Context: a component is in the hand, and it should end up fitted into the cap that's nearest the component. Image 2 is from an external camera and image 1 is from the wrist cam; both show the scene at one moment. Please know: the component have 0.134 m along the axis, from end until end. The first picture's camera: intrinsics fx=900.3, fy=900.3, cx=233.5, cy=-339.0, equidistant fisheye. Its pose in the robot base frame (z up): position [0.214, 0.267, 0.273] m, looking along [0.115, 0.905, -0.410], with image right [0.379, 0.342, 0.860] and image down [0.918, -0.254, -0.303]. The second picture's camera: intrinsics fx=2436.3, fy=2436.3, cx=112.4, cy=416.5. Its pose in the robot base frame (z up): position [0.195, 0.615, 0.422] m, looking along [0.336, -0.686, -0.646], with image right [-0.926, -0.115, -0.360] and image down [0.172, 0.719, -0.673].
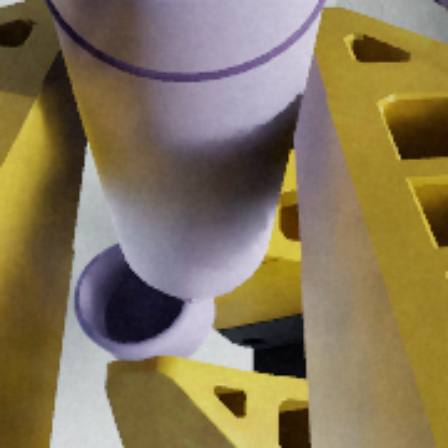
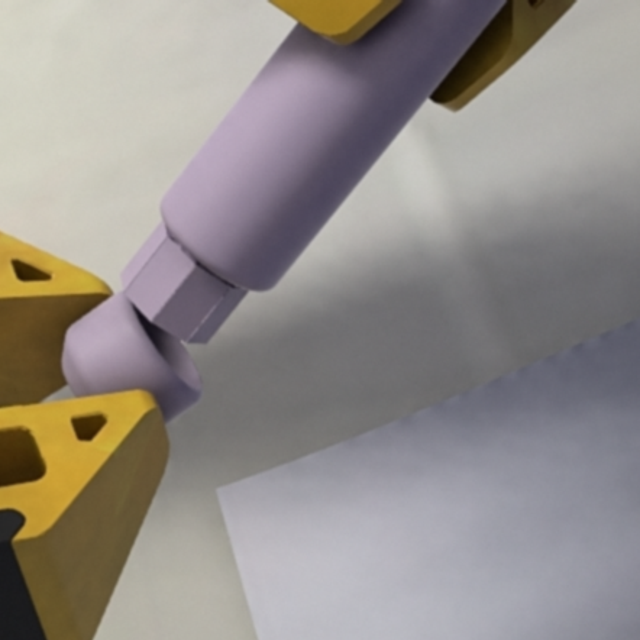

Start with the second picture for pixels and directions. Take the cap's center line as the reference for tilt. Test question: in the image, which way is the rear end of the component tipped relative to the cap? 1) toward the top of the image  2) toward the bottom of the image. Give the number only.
1
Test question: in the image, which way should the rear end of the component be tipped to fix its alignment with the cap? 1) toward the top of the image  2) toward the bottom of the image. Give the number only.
2
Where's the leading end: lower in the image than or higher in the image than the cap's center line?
higher
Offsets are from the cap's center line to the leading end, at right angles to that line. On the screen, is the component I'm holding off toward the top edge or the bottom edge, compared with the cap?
top
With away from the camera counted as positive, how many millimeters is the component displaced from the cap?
-12 mm
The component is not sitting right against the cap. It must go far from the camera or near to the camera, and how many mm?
Far from the camera, by 12 mm.
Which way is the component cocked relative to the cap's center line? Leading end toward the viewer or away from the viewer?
away
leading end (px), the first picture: (195, 254)
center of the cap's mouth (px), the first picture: (132, 293)
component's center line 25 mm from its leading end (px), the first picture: (193, 210)
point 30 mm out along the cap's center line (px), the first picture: (59, 223)
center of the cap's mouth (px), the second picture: (166, 341)
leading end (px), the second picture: (163, 308)
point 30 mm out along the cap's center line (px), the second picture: (321, 232)
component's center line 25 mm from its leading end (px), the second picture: (262, 183)
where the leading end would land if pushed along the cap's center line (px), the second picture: (136, 328)
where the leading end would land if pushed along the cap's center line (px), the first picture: (204, 265)
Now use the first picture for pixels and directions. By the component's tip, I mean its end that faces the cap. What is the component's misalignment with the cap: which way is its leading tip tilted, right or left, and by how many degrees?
Left, 16 degrees
